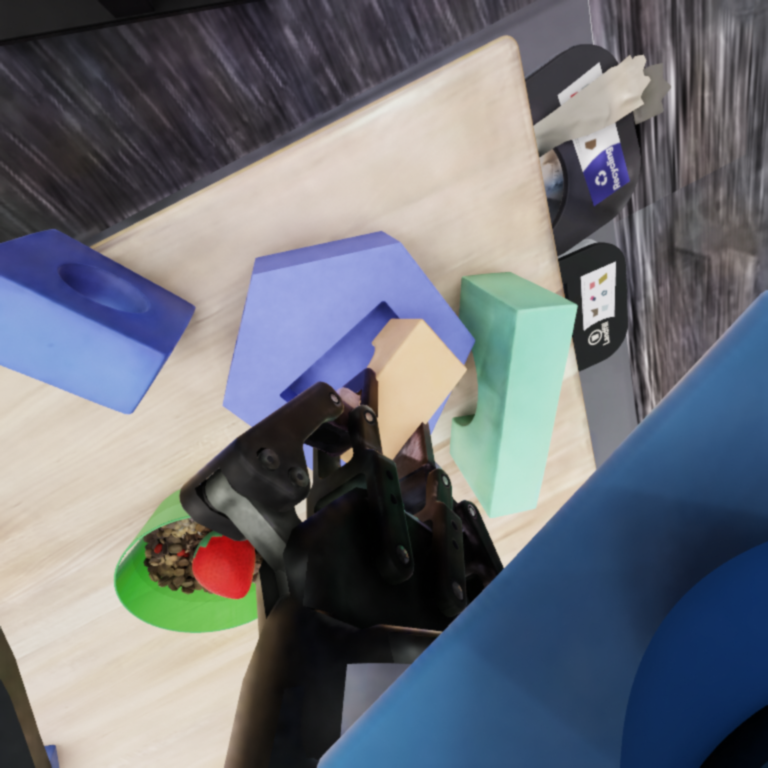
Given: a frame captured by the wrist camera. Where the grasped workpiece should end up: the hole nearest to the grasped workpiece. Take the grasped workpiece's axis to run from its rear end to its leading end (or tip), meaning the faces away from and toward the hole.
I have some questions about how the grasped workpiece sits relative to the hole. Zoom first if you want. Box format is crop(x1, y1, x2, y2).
crop(200, 260, 490, 550)
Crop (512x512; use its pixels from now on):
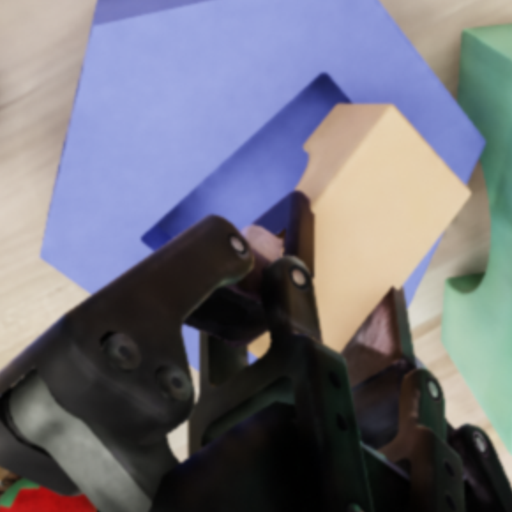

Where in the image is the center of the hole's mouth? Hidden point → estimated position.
(272, 197)

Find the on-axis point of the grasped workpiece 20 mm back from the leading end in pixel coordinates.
(328, 240)

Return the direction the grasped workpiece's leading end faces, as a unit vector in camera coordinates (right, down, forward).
[-0.40, -0.14, 0.91]

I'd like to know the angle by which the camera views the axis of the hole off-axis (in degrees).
28

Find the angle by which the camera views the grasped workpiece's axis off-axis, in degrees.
24

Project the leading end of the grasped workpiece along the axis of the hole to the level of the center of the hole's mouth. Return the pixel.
(294, 209)

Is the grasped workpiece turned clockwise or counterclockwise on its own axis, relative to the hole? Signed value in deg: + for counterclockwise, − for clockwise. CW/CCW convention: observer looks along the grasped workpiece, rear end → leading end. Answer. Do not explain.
2

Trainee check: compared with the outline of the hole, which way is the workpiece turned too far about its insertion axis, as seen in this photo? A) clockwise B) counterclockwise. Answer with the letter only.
B

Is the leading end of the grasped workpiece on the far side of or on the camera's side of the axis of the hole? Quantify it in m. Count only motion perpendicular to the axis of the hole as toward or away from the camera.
0.0076 m to the far side

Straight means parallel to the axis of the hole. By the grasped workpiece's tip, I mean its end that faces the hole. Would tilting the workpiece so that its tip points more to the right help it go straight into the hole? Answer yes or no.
yes

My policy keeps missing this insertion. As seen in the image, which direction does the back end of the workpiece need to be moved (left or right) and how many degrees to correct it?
Left, 16 degrees

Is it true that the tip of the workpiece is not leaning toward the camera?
Yes

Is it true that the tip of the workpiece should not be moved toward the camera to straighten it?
No
